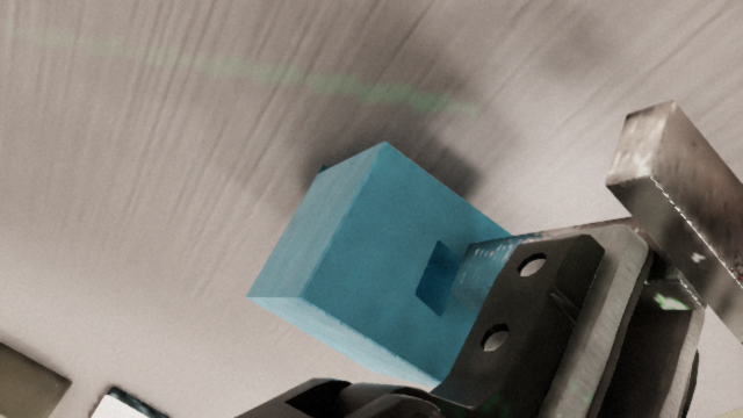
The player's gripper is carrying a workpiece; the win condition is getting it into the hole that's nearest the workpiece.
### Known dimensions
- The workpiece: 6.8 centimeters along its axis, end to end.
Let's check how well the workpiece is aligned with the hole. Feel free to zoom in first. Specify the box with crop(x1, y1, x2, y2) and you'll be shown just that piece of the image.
crop(400, 190, 550, 340)
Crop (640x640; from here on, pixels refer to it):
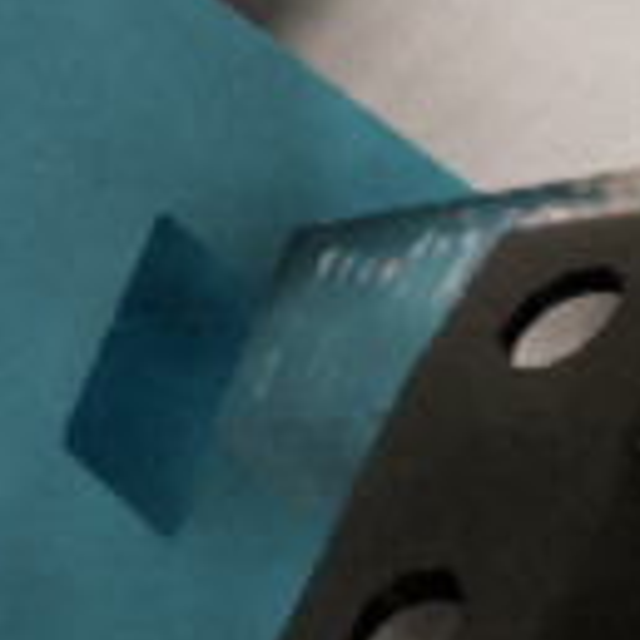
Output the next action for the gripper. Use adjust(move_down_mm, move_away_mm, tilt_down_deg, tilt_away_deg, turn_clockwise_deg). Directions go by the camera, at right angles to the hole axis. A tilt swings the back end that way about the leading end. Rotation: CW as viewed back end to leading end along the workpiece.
adjust(-0.1, -5.1, 1, -4, 0)
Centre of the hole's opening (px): (167, 375)
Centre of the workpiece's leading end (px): (293, 372)
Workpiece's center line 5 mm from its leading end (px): (351, 368)
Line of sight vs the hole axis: 32°
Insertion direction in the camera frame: [-0.43, 0.12, 0.90]
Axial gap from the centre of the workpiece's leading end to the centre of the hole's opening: 5.1 mm
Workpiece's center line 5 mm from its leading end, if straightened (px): (345, 370)
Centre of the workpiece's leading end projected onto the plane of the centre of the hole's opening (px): (242, 374)
